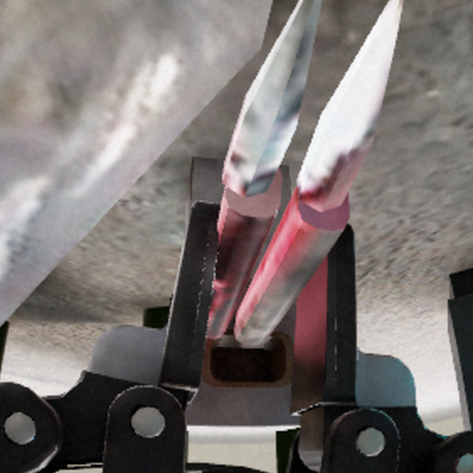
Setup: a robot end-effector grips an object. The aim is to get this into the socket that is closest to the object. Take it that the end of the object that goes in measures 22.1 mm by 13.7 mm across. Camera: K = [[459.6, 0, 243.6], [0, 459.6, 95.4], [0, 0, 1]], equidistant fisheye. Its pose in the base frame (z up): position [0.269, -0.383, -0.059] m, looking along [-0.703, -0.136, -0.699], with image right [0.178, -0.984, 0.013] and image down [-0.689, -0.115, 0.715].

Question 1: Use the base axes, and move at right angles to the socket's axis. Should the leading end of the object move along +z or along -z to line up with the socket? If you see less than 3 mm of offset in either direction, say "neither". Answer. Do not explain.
+z

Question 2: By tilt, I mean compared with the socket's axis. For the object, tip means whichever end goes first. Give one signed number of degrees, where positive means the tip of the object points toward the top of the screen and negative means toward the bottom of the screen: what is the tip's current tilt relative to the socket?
-5

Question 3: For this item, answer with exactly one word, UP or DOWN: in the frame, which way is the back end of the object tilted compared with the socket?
UP

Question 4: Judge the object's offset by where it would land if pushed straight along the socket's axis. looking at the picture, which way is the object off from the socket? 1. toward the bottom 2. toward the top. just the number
2

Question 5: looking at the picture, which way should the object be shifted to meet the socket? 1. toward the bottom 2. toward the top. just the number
1

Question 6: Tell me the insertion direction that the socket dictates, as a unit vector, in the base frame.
[-1.00, 0.00, 0.00]

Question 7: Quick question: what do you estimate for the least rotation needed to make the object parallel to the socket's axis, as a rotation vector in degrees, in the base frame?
[0, -5, 1]

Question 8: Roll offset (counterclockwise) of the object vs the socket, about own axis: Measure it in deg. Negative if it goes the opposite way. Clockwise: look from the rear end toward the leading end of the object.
-7

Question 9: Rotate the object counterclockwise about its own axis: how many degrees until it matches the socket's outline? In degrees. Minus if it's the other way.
+7

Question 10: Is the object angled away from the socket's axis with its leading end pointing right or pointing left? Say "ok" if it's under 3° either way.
ok

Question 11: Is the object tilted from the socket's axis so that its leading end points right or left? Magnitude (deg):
1° left

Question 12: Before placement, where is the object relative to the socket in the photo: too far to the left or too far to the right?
It's too far to the left.

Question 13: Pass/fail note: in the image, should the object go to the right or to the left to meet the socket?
To the right

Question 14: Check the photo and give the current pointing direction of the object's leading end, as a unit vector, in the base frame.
[-1.00, 0.01, 0.09]
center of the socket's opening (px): (248, 358)
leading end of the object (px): (231, 320)
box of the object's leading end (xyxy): [193, 296, 269, 345]
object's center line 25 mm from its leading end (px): (248, 284)
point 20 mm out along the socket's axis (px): (262, 344)
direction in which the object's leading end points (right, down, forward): [-0.19, 0.75, 0.64]
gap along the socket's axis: 12.4 mm
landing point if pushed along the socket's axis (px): (225, 331)
